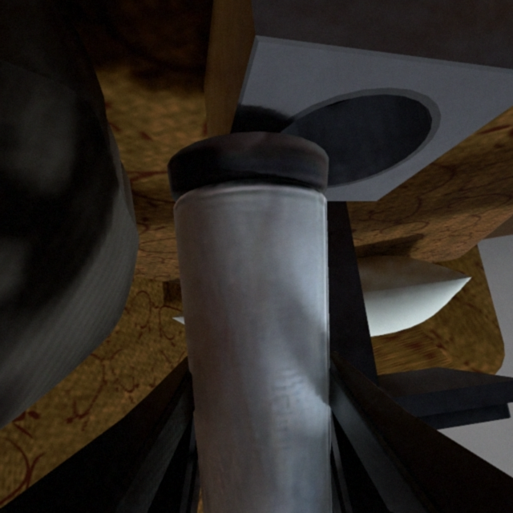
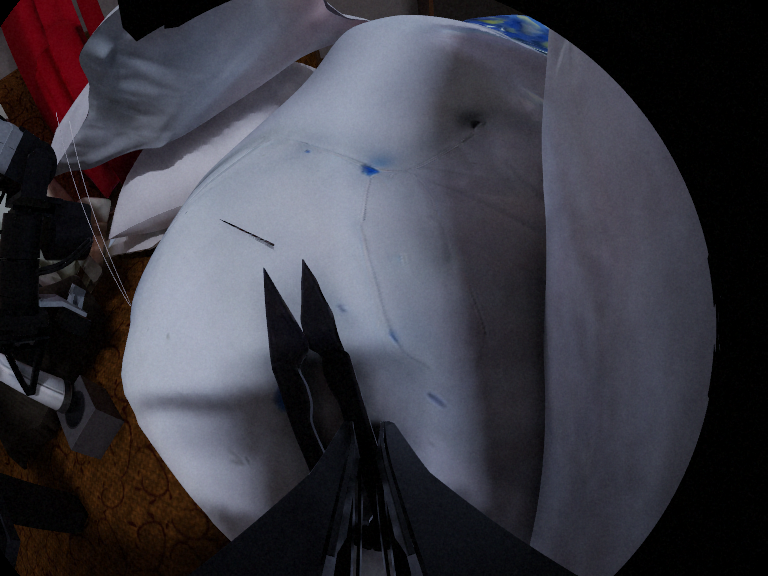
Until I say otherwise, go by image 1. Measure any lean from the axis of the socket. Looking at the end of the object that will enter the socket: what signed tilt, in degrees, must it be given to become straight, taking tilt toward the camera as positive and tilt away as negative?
-5°
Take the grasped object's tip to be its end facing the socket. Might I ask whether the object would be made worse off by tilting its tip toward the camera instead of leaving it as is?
Yes
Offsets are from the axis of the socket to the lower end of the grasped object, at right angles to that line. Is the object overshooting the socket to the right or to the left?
left
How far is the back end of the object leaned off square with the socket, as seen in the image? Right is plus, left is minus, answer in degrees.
-3°
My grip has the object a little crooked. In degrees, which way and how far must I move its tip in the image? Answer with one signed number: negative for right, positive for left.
3°
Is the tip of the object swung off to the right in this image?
Yes.
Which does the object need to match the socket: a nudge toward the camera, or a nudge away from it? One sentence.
It needs a nudge away from the camera.
